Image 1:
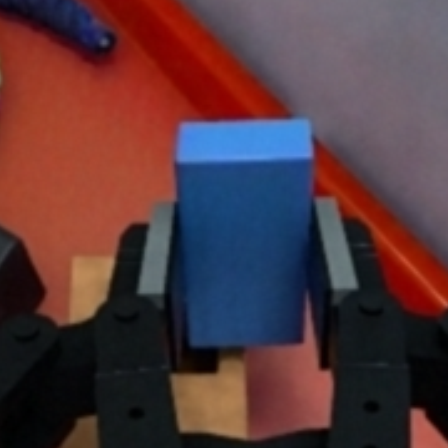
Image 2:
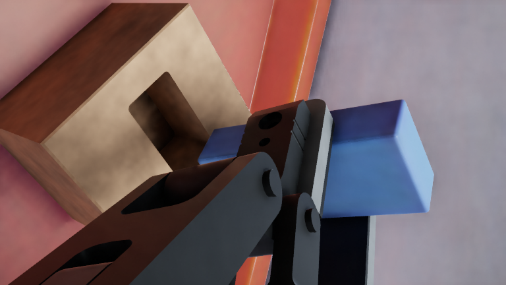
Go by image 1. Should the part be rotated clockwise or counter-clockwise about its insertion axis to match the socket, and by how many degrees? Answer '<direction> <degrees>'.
counter-clockwise 2
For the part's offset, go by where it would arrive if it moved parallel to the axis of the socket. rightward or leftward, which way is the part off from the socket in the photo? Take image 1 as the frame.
rightward
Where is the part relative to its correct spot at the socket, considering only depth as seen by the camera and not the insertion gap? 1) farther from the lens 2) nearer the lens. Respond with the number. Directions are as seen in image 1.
1
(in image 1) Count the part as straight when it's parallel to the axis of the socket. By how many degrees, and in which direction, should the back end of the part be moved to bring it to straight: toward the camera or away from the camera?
22°, toward the camera
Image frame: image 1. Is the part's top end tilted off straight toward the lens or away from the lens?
Away from the lens, 22 degrees.
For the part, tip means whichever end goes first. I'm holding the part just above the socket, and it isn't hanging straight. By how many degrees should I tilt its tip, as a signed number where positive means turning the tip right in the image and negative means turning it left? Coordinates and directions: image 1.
-3°
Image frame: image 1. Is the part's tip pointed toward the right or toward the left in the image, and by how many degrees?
Toward the right, 3°
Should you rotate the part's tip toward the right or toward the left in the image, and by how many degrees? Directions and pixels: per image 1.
Toward the left, 3°
